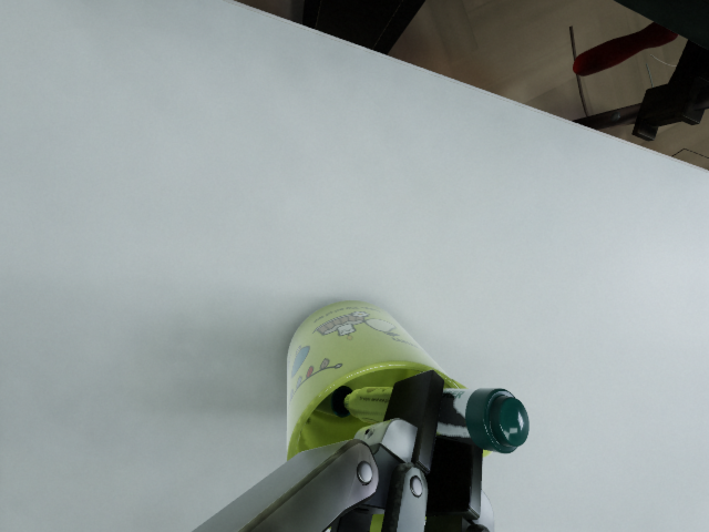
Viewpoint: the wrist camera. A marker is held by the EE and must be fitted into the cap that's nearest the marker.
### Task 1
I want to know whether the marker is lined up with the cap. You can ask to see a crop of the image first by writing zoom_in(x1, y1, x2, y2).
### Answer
zoom_in(280, 330, 400, 450)
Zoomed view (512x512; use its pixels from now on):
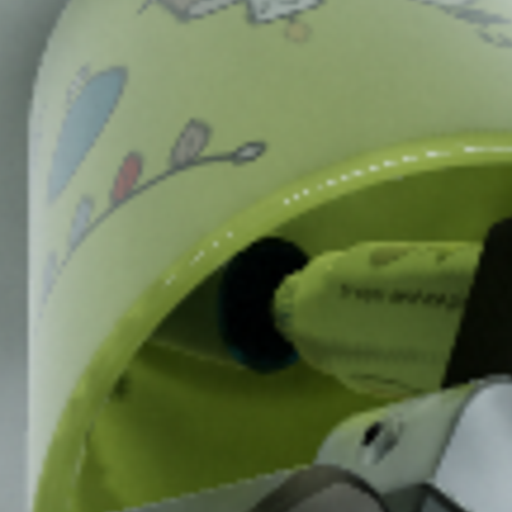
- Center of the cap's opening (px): (270, 304)
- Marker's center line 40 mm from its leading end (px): (445, 324)
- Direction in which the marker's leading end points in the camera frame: [-0.50, 0.26, 0.82]
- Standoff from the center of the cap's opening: 5.6 mm
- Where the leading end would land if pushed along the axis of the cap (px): (253, 302)

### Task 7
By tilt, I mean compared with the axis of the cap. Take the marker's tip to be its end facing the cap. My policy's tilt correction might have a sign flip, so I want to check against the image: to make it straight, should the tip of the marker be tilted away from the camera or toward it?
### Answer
The tip should be tilted toward the camera.

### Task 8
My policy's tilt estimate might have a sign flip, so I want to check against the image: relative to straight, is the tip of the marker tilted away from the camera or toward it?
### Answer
The tip is tilted away from the camera.

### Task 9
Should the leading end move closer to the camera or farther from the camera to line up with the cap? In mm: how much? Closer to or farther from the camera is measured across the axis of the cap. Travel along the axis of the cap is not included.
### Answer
Farther, 2.8 mm

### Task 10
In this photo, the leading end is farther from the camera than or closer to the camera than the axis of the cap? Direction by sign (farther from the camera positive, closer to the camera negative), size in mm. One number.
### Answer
-2.8
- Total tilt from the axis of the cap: 5°
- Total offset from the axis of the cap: 2.8 mm
